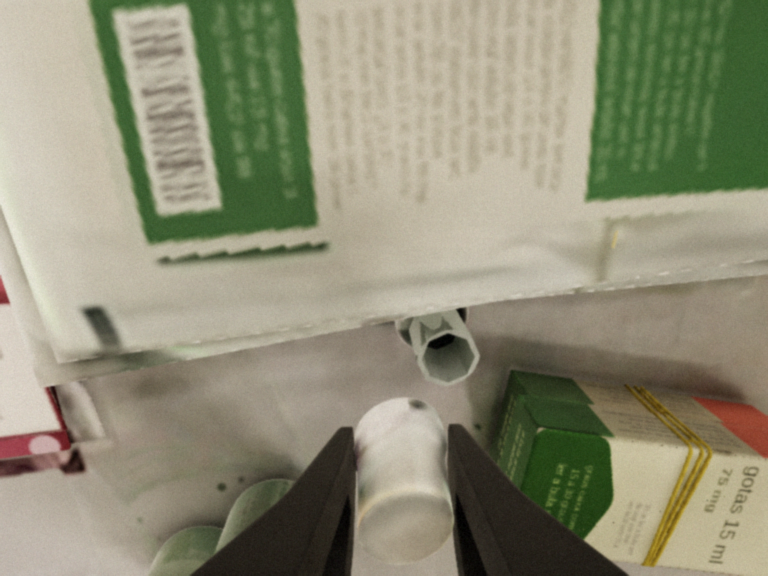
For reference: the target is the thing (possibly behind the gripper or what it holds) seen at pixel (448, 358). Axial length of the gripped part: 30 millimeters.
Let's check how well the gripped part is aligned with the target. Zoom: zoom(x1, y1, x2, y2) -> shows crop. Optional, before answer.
zoom(240, 276, 540, 576)
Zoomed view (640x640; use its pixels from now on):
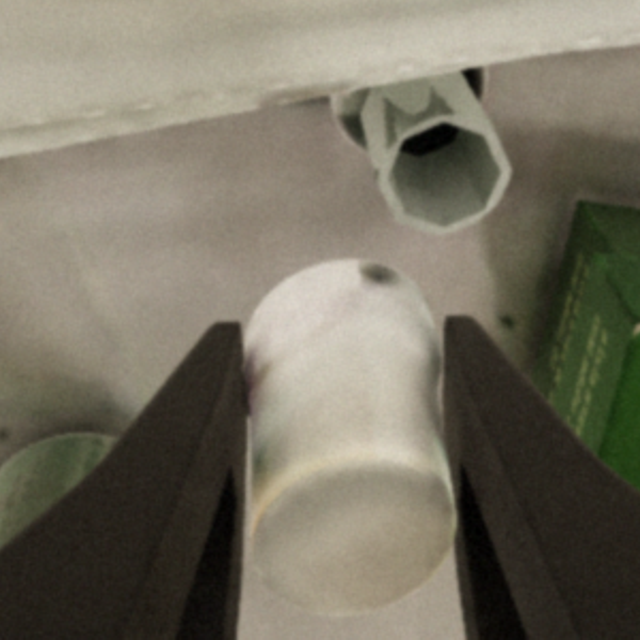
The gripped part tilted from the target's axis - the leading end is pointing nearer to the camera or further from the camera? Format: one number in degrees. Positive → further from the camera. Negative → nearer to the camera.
-3
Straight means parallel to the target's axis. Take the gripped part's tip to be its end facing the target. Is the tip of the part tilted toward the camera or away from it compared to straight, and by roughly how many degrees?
Toward the camera, 3°
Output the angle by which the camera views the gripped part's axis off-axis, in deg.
35
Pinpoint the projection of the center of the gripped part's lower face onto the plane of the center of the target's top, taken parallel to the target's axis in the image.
[330, 257]
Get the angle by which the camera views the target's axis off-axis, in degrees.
26
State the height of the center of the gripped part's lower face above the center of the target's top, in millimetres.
18.5
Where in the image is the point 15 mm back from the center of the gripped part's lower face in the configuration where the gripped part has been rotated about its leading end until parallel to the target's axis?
[346, 421]
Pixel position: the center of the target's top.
[444, 176]
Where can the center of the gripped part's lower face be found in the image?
[338, 337]
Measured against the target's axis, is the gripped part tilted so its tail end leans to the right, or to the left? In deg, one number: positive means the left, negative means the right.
1
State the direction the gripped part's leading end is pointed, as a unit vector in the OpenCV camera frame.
[-0.02, -0.32, 0.95]
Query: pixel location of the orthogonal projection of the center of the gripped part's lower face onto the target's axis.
[469, 244]
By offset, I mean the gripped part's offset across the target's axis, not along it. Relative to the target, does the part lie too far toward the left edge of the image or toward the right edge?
It lies too far toward the left edge.
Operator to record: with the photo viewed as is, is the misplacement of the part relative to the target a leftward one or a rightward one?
Leftward
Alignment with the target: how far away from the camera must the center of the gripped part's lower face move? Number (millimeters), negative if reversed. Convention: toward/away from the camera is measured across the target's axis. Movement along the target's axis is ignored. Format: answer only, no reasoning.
-7.9
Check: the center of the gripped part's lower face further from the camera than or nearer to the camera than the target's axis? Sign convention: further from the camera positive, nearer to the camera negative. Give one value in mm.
7.9
